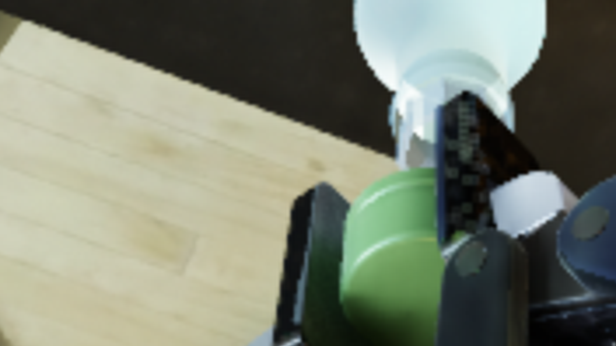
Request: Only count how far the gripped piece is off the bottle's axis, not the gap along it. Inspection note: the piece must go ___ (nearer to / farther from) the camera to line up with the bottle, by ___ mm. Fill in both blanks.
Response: Farther from, 5.4 mm

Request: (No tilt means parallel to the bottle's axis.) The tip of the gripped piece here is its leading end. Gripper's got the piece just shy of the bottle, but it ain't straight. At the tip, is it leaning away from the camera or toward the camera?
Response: Toward

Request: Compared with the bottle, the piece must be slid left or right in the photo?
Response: Right

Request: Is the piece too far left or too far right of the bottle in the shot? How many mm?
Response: Left, 4.7 mm
